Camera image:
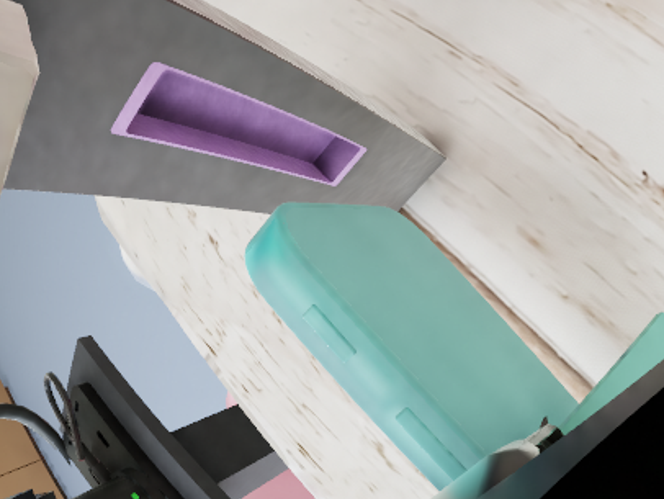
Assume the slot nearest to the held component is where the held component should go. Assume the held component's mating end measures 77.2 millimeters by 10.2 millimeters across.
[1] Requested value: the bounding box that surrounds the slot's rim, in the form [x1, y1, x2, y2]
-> [124, 66, 362, 183]
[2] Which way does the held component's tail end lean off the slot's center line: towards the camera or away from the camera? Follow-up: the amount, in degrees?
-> Away, 7.3°
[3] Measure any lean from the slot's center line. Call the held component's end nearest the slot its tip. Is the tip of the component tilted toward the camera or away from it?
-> toward
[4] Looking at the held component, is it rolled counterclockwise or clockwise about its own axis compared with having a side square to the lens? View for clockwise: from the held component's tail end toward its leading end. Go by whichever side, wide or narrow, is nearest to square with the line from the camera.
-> Counterclockwise
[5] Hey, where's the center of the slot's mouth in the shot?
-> (269, 138)
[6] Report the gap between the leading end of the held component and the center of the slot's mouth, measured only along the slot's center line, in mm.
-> 27.5 mm
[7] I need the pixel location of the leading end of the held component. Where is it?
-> (332, 218)
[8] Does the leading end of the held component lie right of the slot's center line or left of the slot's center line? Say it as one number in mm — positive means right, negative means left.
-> -1.8
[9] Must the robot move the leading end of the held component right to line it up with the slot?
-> Yes
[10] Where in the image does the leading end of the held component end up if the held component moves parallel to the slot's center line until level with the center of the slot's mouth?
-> (265, 145)
